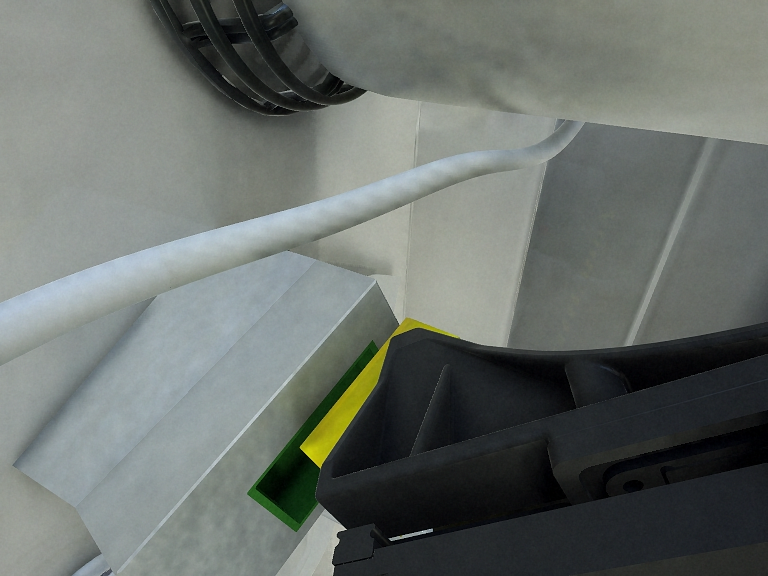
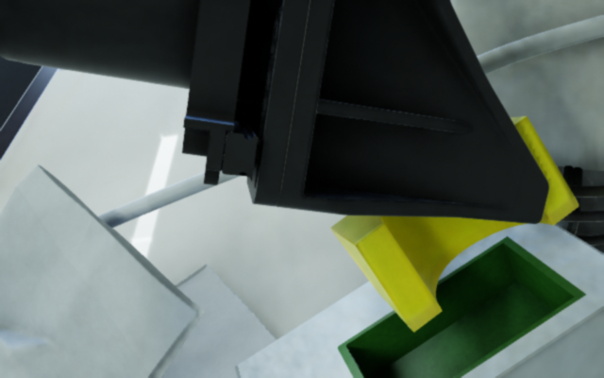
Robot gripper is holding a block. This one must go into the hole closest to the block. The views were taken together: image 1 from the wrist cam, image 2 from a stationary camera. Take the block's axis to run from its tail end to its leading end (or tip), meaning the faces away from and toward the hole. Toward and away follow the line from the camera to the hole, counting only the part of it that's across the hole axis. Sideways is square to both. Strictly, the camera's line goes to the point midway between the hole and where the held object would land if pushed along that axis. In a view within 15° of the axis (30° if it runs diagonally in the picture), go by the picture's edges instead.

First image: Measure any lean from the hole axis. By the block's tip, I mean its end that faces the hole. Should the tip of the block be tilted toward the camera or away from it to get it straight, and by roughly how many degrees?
Toward the camera, 15°

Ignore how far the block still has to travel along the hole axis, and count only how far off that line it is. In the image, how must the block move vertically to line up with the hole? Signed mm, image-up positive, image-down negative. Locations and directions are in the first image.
-18.3 mm

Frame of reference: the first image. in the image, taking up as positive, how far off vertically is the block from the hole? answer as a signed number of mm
+18.3 mm

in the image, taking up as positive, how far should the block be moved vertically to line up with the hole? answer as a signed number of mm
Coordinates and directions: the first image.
-18.3 mm

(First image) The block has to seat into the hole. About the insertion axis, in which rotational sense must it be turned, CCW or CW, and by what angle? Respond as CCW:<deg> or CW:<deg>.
CW:2

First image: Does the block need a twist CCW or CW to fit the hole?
It needs a 2° twist CW.
